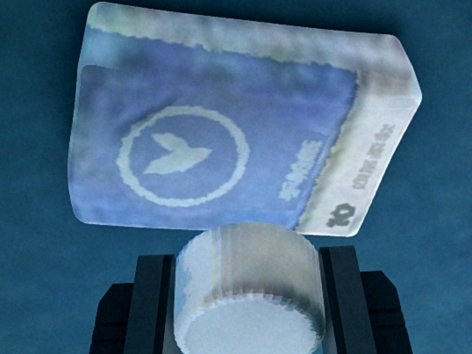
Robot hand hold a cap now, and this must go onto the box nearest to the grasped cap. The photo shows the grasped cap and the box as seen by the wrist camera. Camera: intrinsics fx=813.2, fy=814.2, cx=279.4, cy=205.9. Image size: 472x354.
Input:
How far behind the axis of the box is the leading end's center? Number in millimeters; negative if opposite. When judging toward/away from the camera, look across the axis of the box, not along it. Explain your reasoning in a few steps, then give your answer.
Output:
Leading end at (248, 268), box at (236, 167)
Gap along the axis ≈ 31.9 mm
Pushed straight on, it lands at (235, 153)
Its miss has a component of 14.1 px toward the viewer
Scale that way ≈ 2.9 px/mm
Offset = 14.1 / 2.9 = 4.9 mm
So: -4.9
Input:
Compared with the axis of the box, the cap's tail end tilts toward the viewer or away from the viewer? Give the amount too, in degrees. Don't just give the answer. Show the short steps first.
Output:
Leading end at (248, 268)
10 mm back along its center line: (249, 308)
If it were straight, that would be at (252, 309)
The difference has a component of 1.6 px toward the viewer
At about 2.67 px/mm, that's 1.6 / 2.67 = 0.6 mm
Its tail end leans asin(0.6 / 10) = 3° that way, so its leading end points away from the viewer
So: 3° toward
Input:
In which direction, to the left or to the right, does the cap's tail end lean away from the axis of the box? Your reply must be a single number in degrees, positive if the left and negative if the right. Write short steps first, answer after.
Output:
Leading end at (248, 268)
10 mm back along its center line: (249, 308)
If it were straight, that would be at (252, 309)
The difference has a component of 2.9 px to the left
At about 5.09 px/mm, that's 2.9 / 5.09 = 0.6 mm
Its tail end leans asin(0.6 / 10) = 3° that way, so its leading end points to the right
So: 3
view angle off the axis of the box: 49°
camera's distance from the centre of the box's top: 19.1 cm
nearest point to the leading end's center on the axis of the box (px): (248, 281)
